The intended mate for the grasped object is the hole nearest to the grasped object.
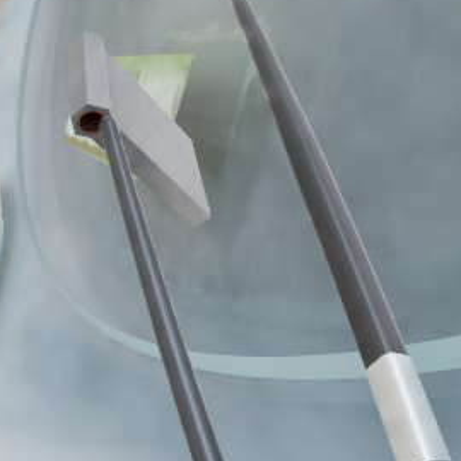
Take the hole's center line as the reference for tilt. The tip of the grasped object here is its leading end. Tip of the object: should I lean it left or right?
Right.
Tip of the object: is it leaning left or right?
Left.
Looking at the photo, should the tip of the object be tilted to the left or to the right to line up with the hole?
To the right.
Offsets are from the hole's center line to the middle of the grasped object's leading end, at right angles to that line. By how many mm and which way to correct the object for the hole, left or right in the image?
3.8 mm left
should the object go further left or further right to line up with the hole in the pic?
further left
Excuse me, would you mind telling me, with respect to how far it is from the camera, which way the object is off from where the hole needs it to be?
Too near the camera
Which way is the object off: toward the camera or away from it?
Toward the camera, 0.9 mm.
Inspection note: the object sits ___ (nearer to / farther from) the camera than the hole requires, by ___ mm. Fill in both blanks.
Nearer to, 0.9 mm
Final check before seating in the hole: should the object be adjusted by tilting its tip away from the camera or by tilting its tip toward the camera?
It should be adjusted by tilting its tip 10° away from the camera.
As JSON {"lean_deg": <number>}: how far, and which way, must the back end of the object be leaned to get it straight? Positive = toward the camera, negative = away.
{"lean_deg": 10}
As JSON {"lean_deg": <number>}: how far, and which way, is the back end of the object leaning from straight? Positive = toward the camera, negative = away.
{"lean_deg": -10}
